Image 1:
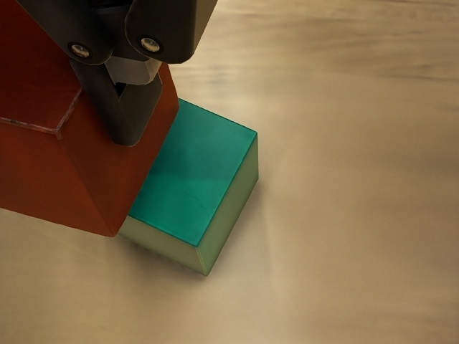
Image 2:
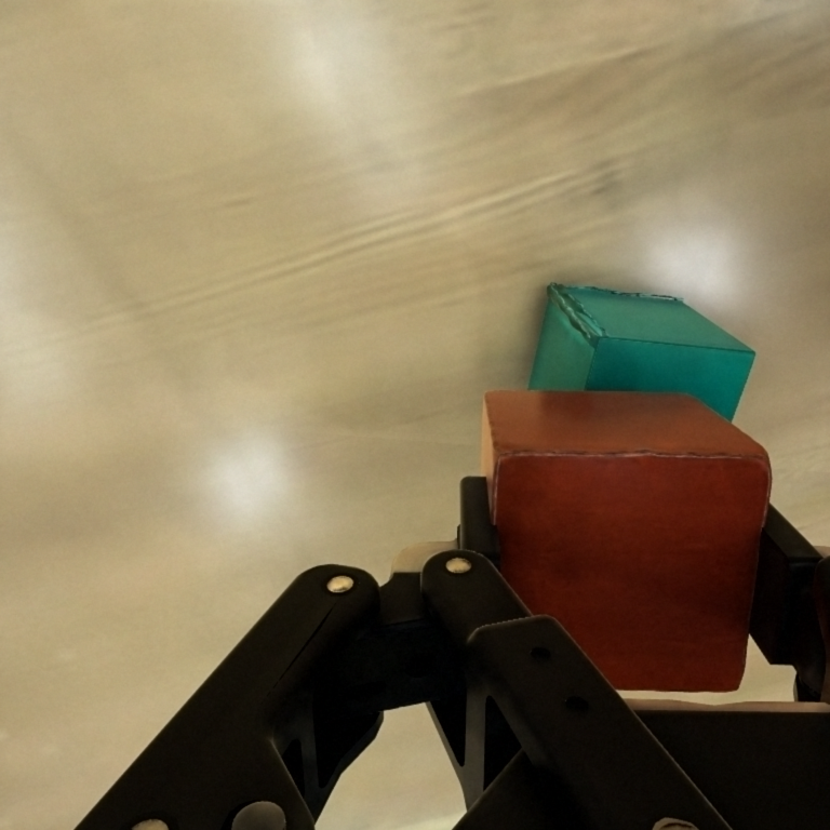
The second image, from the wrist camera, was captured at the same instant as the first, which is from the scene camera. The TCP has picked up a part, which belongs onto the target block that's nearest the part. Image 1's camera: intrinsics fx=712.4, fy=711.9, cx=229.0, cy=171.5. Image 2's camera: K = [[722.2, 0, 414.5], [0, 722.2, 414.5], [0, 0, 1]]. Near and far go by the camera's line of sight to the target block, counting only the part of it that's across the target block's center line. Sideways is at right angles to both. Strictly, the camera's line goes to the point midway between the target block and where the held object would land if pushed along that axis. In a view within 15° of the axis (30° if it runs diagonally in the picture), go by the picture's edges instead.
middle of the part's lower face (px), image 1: (77, 152)
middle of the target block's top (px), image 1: (166, 159)
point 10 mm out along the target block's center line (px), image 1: (162, 147)
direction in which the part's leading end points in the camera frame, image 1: [0.13, 0.55, 0.82]
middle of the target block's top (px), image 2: (653, 421)
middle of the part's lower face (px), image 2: (578, 485)
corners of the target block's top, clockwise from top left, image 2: (594, 334), (759, 351), (706, 497), (554, 487)
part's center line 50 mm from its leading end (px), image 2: (625, 579)
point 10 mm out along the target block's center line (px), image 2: (669, 438)
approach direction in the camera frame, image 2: [-0.11, -0.43, 0.90]
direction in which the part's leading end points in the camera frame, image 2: [0.04, -0.26, 0.96]
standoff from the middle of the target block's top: 12.8 mm
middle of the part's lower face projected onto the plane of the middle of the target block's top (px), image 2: (563, 460)
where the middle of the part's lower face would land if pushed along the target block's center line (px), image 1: (87, 167)

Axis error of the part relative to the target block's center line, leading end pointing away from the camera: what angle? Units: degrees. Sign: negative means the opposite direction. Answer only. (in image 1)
-14

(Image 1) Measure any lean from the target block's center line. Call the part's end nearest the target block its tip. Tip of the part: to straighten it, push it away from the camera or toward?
Away

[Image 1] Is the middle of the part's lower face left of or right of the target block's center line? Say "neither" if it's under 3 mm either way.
left

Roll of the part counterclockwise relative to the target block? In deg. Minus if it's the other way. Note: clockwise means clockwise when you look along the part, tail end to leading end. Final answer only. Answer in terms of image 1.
8

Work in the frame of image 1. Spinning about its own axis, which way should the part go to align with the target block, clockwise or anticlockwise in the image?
It should go clockwise.

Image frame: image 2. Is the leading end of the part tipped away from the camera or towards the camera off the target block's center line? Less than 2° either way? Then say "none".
away

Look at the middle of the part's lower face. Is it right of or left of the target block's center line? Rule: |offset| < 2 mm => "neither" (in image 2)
left
